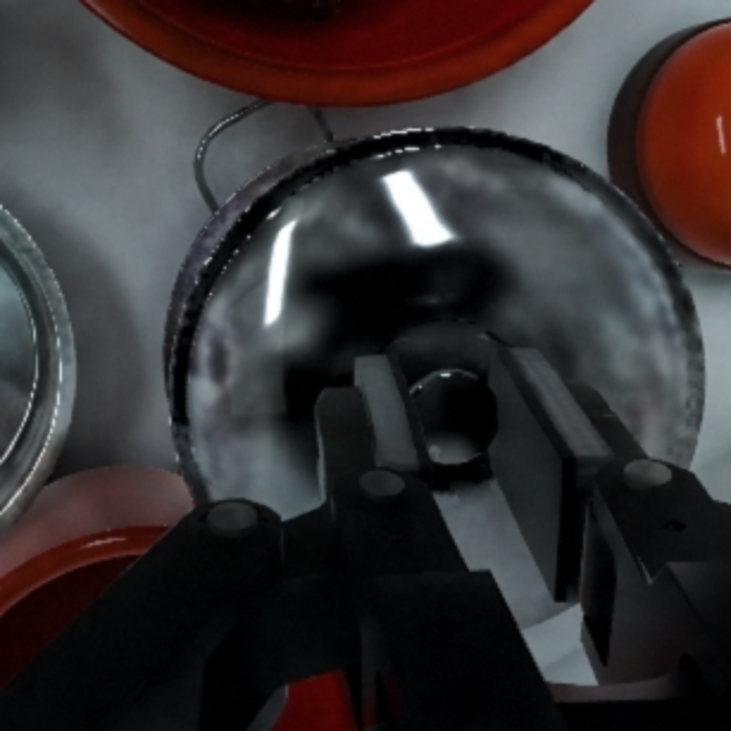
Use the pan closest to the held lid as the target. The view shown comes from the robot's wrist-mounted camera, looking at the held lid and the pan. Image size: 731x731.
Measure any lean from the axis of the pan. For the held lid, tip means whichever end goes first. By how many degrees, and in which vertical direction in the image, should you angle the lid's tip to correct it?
10° down
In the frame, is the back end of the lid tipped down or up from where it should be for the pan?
down
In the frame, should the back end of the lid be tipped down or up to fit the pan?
up
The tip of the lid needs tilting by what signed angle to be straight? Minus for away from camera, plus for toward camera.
+6°
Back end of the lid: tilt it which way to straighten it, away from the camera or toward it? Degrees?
Away from the camera, 6°
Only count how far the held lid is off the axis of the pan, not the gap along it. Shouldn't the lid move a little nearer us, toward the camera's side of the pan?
No
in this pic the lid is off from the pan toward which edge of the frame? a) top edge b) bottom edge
b
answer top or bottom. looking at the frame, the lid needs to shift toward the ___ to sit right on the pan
top
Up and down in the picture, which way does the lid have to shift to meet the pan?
Up
